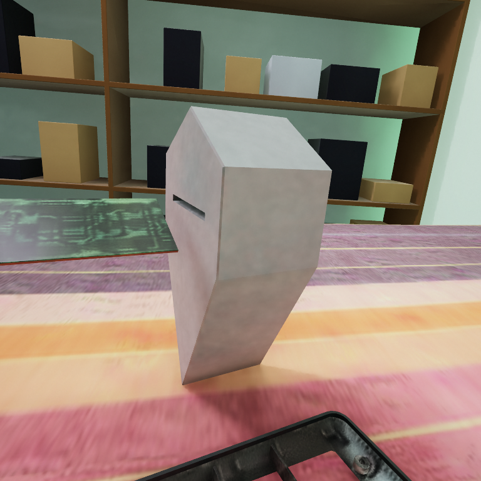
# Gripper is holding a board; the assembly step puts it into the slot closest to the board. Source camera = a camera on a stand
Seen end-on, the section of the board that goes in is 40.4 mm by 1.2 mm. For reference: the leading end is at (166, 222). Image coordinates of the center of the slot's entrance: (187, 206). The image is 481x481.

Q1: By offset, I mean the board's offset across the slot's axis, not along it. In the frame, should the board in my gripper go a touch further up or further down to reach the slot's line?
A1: up
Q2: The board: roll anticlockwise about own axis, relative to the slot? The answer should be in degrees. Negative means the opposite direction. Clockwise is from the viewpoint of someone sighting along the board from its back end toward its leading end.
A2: -18
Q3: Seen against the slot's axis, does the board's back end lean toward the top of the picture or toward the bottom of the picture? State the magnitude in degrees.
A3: 0 deg
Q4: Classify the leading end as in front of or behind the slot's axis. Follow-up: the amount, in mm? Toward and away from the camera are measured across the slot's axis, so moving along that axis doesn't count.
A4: in front, 2 mm
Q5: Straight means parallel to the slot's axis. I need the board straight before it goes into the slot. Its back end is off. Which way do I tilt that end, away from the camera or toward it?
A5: Toward the camera.
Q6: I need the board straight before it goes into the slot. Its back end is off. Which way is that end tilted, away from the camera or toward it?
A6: Away from the camera.
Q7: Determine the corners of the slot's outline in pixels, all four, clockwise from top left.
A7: (173, 193), (205, 212), (204, 221), (172, 200)
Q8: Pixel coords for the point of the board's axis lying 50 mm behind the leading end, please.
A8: (24, 227)
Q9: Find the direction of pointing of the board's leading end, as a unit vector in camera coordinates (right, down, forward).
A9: [0.90, -0.06, 0.44]
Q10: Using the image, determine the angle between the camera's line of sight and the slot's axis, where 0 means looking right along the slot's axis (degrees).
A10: 71 deg
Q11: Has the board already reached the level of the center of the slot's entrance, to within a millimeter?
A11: no
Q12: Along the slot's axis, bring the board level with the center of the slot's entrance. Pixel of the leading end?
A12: (189, 221)
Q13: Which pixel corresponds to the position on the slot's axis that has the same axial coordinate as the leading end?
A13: (164, 206)
